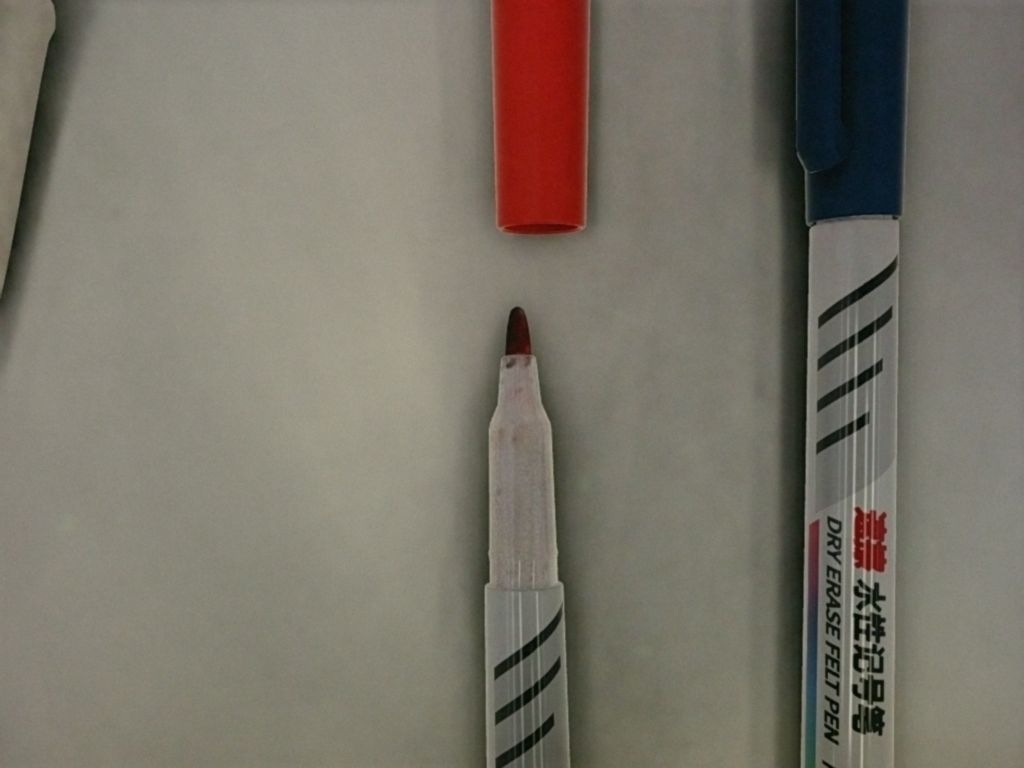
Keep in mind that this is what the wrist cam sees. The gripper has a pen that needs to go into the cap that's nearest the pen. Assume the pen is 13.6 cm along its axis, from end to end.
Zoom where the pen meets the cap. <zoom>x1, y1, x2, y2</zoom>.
<zoom>190, 90, 630, 530</zoom>
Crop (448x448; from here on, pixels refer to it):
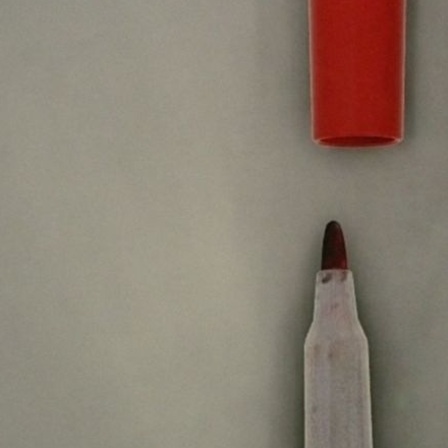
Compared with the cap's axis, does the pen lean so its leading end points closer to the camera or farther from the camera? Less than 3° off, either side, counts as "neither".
Farther
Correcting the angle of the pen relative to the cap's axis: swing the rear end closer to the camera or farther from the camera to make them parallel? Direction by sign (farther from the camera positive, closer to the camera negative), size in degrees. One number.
12
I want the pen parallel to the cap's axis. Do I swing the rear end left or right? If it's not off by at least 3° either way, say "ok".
ok
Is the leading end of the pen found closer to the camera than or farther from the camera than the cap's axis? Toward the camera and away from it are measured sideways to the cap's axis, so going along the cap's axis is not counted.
Farther
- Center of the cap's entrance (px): (357, 141)
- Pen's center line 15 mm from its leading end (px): (335, 334)
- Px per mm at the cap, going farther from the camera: 1.1
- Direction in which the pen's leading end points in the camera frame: [-0.02, -0.99, 0.13]
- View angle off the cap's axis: 83°
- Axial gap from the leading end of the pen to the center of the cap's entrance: 9.3 mm
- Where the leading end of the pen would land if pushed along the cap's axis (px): (332, 149)
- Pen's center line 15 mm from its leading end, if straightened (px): (333, 333)
